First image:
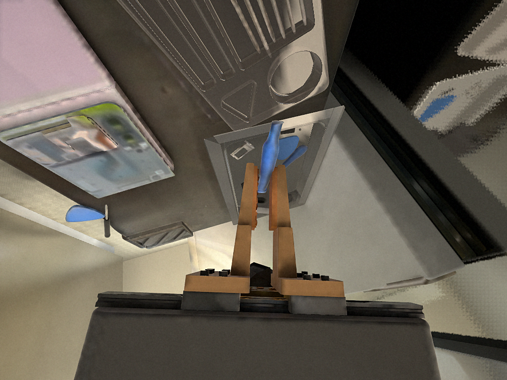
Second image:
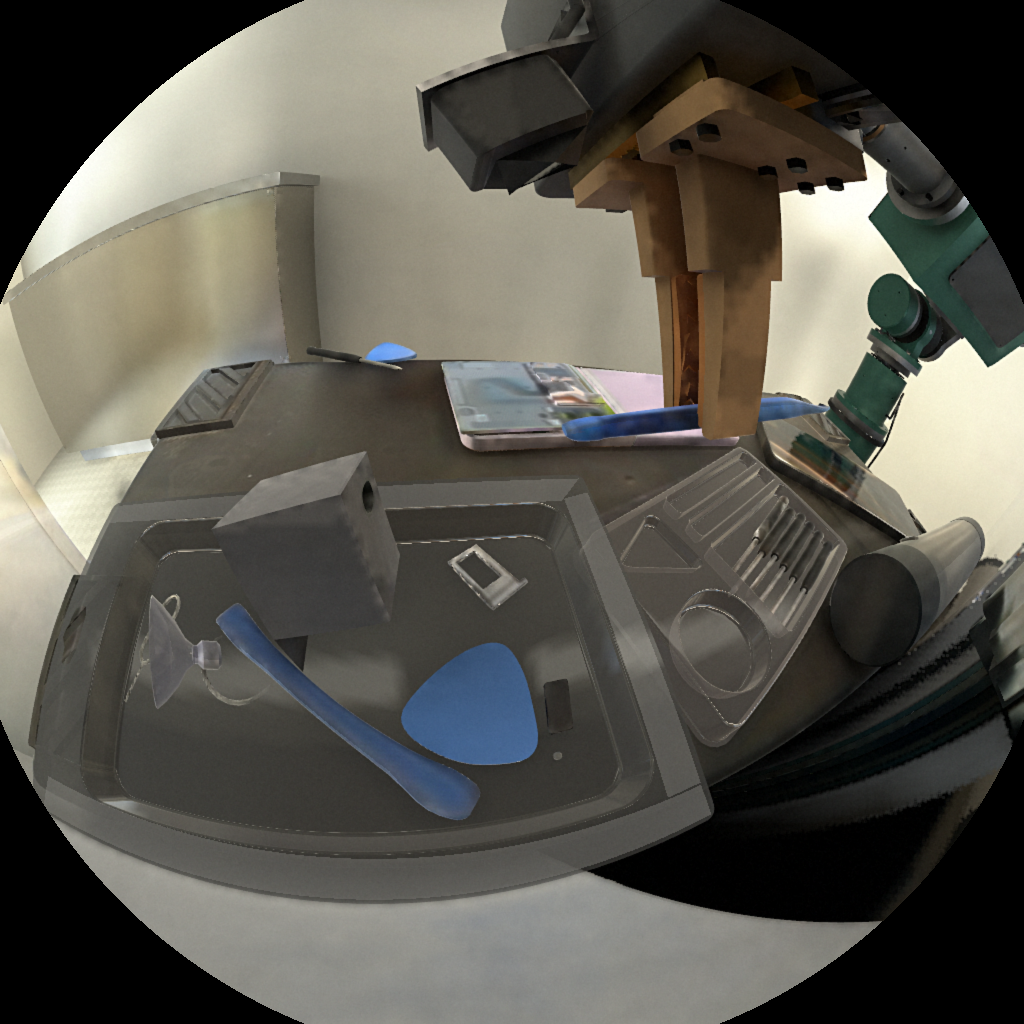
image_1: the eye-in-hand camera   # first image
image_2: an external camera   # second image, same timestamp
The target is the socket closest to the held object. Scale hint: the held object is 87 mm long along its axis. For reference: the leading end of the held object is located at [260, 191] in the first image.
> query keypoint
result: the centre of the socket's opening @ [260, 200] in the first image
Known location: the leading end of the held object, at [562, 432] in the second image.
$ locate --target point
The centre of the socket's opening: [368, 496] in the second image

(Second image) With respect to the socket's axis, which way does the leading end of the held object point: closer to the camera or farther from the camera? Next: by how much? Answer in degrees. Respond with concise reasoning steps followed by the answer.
If it were straight, the held object would be seen about 105° from end-on
It's seen about 104° from end-on
Its back end leans 105 - 104 = 1° closer to the camera, so its leading end points farther from the camera
So: Farther, 1°

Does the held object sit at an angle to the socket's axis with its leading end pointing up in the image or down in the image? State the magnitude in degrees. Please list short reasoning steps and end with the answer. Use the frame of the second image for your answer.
Leading end at [562, 432]
50 mm back along its center line: [744, 409]
If it were straight, that would be at [742, 405]
The difference has a component of 4.6 px down in the image
At about 3.88 px/mm, that's 4.6 / 3.88 = 1.2 mm
Its back end leans asin(1.2 / 50) = 1° that way, so its leading end points up in the image
So: Up, 1°
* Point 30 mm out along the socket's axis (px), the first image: [262, 191]
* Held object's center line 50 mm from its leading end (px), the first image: [266, 164]
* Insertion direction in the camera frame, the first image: [-0.02, 0.29, 0.96]
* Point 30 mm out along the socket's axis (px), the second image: [508, 465]
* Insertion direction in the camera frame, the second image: [-0.97, 0.21, -0.08]
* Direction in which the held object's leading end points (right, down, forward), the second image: [-0.98, 0.19, -0.08]
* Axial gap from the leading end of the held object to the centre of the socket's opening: 42.6 mm
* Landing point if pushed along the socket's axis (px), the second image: [364, 474]
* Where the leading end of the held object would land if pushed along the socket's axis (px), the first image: [258, 204]
